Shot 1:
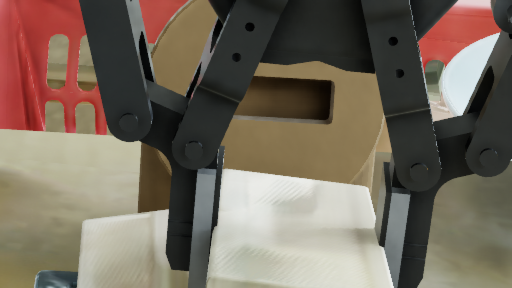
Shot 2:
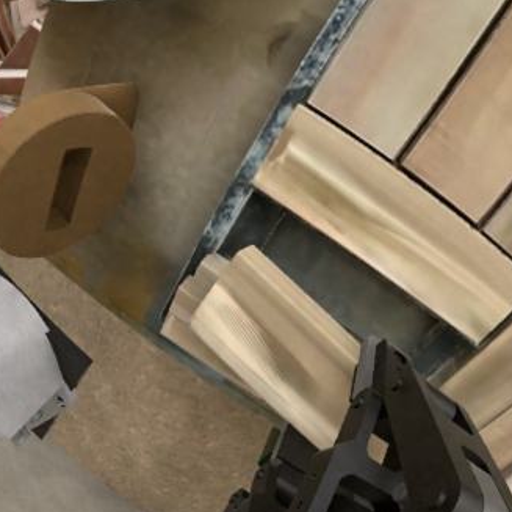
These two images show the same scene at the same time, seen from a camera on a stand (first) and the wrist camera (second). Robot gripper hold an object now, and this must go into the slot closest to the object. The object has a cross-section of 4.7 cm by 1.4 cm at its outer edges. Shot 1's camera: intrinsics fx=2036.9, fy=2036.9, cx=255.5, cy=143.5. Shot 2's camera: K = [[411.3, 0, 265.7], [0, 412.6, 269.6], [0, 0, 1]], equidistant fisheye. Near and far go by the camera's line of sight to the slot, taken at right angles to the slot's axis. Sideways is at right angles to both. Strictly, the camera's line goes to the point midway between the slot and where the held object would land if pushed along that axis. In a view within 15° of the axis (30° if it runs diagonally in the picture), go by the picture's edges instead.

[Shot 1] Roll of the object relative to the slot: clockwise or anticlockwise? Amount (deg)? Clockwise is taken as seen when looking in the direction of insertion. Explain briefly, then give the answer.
Across its leading end, its midline runs from [218, 189] to [366, 208]
Matched to the slot, that would run from [217, 194] to [367, 203]
So it's rolled about 4° clockwise
Answer: 4 deg clockwise
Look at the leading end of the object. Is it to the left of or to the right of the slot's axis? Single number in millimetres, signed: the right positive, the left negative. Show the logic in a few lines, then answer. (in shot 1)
Leading end at [292, 198], slot at [265, 98]
Gap along the axis ≈ 84.4 mm
Pushed straight in, it lands at [278, 166]
Its miss has a component of 13.7 px to the right
Scale that way ≈ 2.82 px/mm
Offset = 13.7 / 2.82 = 4.9 mm
Answer: 4.9
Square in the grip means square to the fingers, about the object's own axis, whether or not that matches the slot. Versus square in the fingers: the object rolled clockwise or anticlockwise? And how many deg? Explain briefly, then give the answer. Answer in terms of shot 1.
Across its leading end, its midline runs from [218, 189] to [366, 208]
Square in the fingers, that would run from [217, 191] to [366, 206]
So it's rolled about 2° clockwise
Answer: 2 deg clockwise
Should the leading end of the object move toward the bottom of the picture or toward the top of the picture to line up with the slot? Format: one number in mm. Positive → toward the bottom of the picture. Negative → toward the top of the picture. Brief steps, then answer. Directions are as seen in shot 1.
Leading end at [292, 198], slot at [265, 98]
Gap along the axis ≈ 84.4 mm
Pushed straight in, it lands at [278, 166]
Its miss has a component of 67.4 px toward the bottom of the picture
Scale that way ≈ 2.8 px/mm
Offset = 67.4 / 2.8 = 24.1 mm
Answer: -24.1
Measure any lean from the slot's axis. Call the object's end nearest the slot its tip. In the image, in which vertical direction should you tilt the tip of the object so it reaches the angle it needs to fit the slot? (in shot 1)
Down
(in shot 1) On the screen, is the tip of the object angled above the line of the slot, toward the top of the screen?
Yes
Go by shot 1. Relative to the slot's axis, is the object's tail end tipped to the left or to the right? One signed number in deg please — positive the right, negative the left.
-3
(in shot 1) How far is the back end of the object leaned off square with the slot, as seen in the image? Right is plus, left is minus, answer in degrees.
-3°
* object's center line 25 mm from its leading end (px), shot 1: [293, 214]
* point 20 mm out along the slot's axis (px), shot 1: [267, 103]
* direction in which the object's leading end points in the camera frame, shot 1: [0.01, -0.17, 0.99]
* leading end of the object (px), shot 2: [218, 286]
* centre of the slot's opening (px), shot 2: [66, 191]
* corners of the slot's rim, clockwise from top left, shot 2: [65, 149], [93, 146], [69, 226], [44, 232]
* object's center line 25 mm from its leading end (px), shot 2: [259, 325]
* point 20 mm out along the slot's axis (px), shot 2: [87, 215]
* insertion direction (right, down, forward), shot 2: [-0.72, -0.66, 0.22]
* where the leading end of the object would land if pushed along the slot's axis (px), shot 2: [107, 174]
